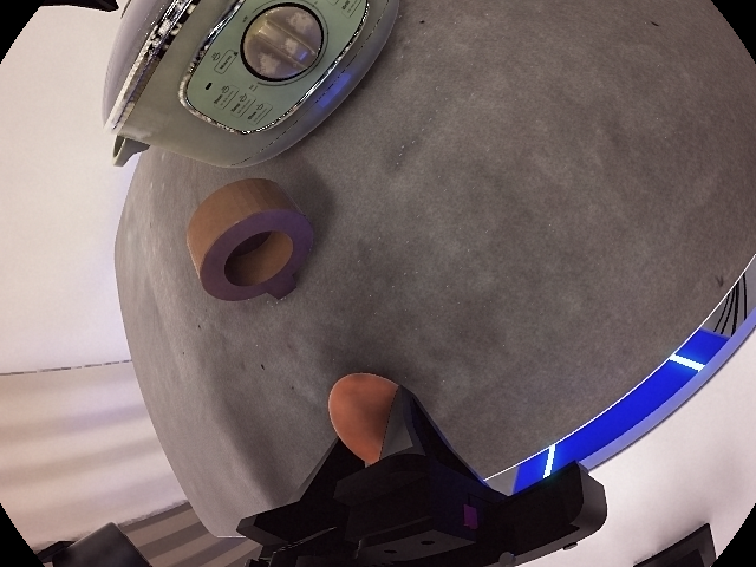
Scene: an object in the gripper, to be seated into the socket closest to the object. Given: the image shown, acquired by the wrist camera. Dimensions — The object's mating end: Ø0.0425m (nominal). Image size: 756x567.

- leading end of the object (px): [337, 381]
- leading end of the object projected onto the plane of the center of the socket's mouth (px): [270, 275]
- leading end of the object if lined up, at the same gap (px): [332, 377]

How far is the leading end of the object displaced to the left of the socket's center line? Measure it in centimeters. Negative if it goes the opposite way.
-0.08
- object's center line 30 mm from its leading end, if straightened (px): [370, 427]
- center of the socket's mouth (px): [259, 260]
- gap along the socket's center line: 7.92 cm
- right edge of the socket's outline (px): [292, 241]
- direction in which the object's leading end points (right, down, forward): [-0.72, -0.62, 0.30]

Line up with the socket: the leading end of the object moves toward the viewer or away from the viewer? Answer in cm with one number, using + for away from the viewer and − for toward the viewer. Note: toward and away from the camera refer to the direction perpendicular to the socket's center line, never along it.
-1.98

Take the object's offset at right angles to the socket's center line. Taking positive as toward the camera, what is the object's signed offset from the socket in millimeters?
-19.8 mm
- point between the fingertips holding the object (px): [380, 411]

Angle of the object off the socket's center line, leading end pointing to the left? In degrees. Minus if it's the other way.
10
